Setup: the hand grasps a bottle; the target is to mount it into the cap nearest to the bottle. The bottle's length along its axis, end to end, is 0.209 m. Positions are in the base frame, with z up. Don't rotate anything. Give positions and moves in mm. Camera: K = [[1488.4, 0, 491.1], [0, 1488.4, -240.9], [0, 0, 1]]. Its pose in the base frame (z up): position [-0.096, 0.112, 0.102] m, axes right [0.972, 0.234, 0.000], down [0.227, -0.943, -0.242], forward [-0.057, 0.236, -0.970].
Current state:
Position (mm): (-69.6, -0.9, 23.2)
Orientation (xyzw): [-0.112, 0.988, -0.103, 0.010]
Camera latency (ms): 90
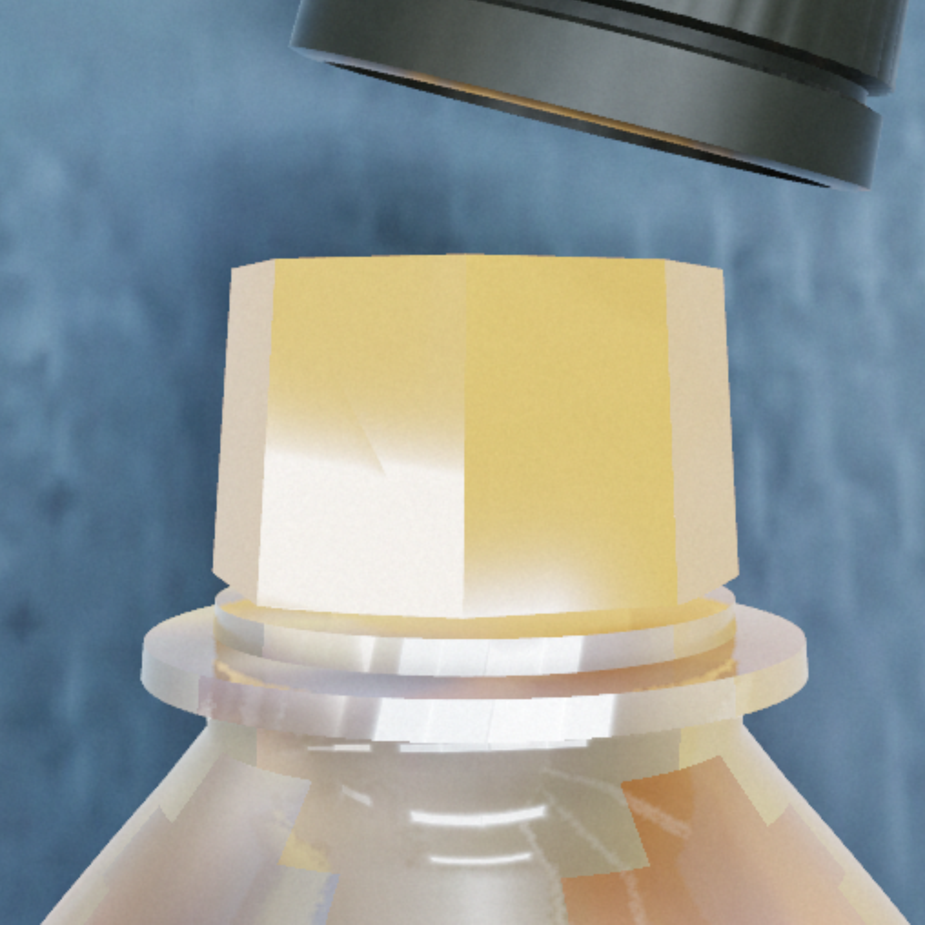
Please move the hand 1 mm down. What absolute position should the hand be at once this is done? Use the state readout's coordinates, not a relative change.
(-69.6, -0.9, 22.2)
